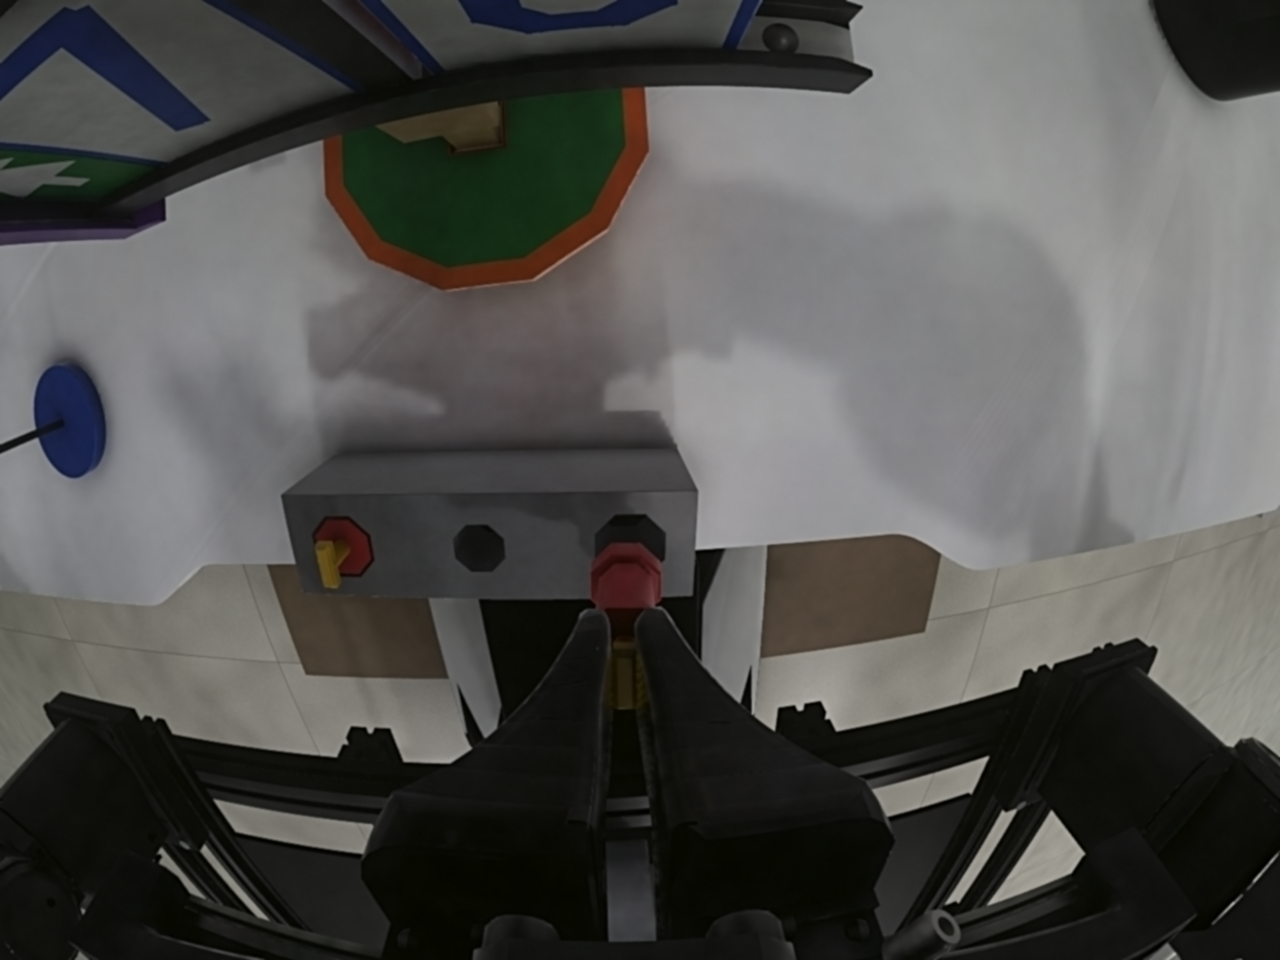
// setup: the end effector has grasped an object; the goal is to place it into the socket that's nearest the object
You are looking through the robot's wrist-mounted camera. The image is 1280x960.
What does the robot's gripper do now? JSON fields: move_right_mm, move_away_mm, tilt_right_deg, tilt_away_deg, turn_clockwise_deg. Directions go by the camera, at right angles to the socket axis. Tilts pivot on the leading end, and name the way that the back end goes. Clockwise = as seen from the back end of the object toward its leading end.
{"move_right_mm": 2.2, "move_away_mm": -1.7, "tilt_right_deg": 3, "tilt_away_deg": 5, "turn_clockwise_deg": 0}
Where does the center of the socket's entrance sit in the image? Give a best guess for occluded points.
[630, 547]
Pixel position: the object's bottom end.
[626, 572]
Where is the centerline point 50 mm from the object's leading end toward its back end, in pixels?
[624, 670]
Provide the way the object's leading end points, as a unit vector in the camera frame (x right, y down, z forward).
[-0.02, -0.25, 0.97]
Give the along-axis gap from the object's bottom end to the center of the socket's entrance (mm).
12.6 mm
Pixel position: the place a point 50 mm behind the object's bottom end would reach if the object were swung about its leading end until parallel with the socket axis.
[639, 686]
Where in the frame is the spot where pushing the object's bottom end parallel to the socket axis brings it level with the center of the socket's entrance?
[623, 553]
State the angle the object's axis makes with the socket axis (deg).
6 degrees
